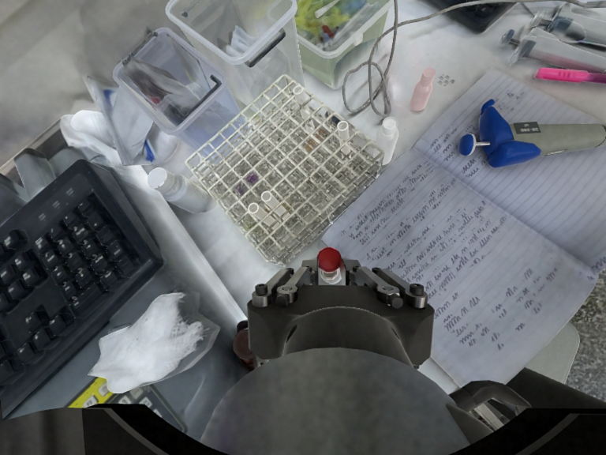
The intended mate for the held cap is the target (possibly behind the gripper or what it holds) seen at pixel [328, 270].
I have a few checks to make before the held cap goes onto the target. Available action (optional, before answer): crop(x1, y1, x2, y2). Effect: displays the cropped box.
crop(270, 190, 370, 290)
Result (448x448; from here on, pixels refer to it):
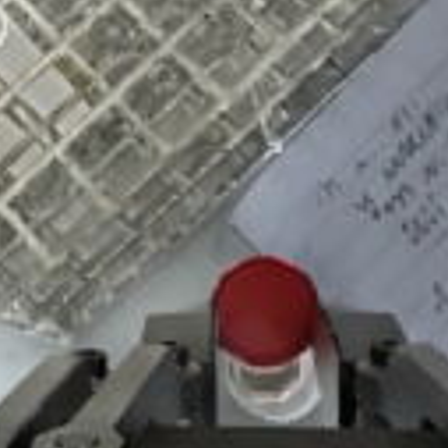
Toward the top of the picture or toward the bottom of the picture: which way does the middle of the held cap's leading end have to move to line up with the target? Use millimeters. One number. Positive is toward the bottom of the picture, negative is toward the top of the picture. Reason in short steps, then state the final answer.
Leading end at (263, 318), target at (263, 361)
Gap along the axis ≈ 19.9 mm
Pushed straight on, it lands at (270, 328)
Its miss has a component of 32.4 px toward the top of the picture
Scale that way ≈ 4.41 px/mm
Offset = 32.4 / 4.41 = 7.3 mm
So: +7.3
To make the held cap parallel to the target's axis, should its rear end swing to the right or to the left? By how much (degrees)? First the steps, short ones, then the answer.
Leading end at (263, 318)
10 mm back along its center line: (264, 312)
If it were straight, that would be at (259, 312)
The difference has a component of 5.4 px to the right
At about 4.88 px/mm, that's 5.4 / 4.88 = 1.1 mm
Its rear end leans asin(1.1 / 10) = 6° that way, so its leading end points to the left
So: 6° left
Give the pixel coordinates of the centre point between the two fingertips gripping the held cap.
(261, 310)
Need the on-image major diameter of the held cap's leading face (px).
109
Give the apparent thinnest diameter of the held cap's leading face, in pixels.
106
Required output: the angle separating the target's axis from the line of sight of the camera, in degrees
7
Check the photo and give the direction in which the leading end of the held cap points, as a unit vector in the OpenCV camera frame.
[0.08, 0.26, 0.96]
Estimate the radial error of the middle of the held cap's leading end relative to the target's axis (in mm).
7.6
